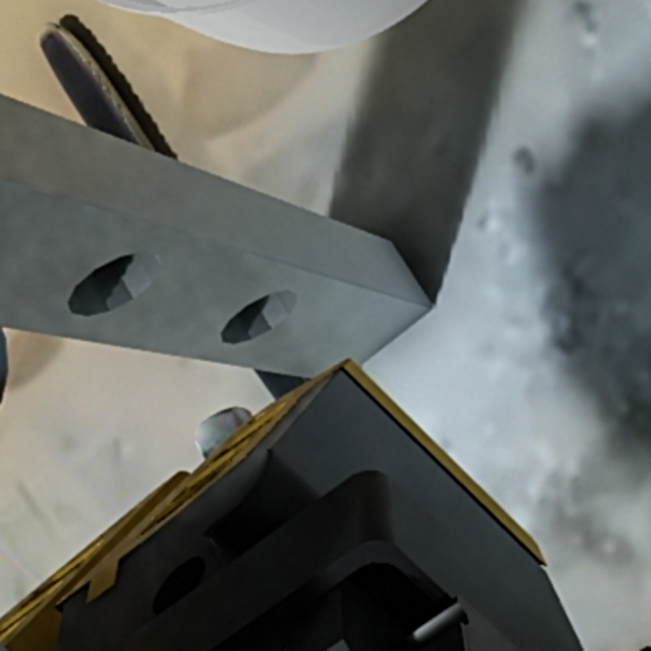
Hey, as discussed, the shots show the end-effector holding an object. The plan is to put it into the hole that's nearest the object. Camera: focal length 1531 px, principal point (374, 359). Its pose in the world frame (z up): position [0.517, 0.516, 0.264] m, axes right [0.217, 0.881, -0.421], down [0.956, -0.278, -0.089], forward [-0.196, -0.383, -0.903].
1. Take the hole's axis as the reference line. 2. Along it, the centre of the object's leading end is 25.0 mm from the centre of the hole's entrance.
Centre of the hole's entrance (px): (115, 284)
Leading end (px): (219, 420)
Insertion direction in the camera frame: [-0.51, -0.80, 0.32]
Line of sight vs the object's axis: 70 deg
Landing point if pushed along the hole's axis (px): (133, 272)
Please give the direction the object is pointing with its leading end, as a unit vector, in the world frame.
[-0.95, -0.32, -0.02]
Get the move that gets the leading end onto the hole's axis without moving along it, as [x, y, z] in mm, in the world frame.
[1.0, -2.8, 0.8]
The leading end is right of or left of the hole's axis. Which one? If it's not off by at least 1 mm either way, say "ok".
Right
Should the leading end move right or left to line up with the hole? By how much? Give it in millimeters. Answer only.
Left, 3.0 mm
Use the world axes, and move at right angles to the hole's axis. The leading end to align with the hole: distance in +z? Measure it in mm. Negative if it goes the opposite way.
0.8
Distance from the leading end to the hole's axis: 3.1 mm
